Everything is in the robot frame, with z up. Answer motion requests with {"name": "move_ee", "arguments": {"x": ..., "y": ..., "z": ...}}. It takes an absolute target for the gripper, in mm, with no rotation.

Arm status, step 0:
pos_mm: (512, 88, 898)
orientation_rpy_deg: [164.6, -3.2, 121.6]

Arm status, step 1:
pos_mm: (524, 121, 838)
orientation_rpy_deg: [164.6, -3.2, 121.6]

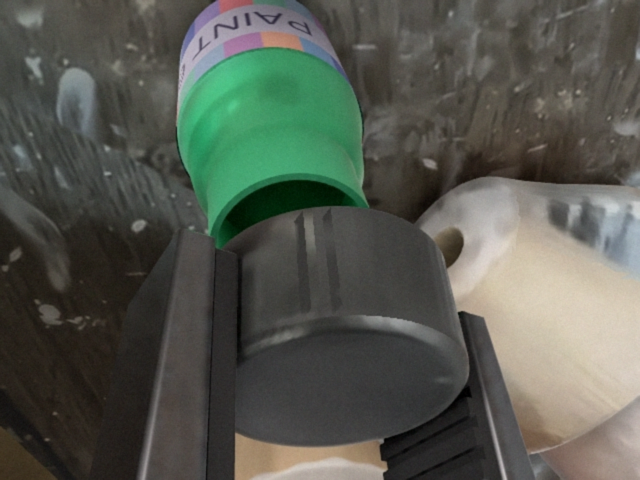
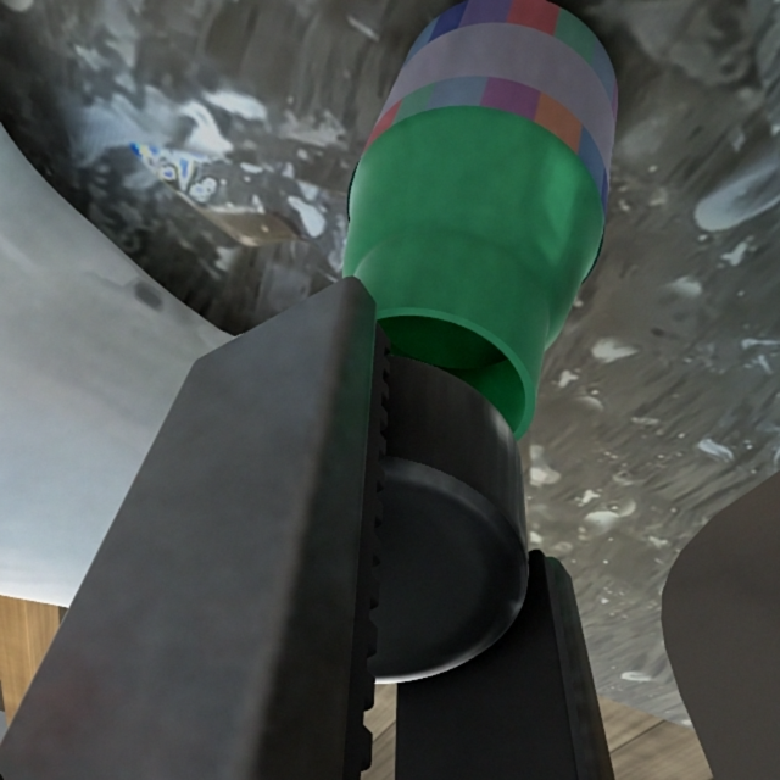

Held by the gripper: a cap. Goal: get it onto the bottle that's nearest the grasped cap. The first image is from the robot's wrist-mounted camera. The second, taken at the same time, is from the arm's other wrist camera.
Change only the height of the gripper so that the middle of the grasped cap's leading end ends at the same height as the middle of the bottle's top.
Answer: {"name": "move_ee", "arguments": {"x": 524, "y": 121, "z": 824}}
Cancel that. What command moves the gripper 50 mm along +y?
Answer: {"name": "move_ee", "arguments": {"x": 524, "y": 171, "z": 838}}
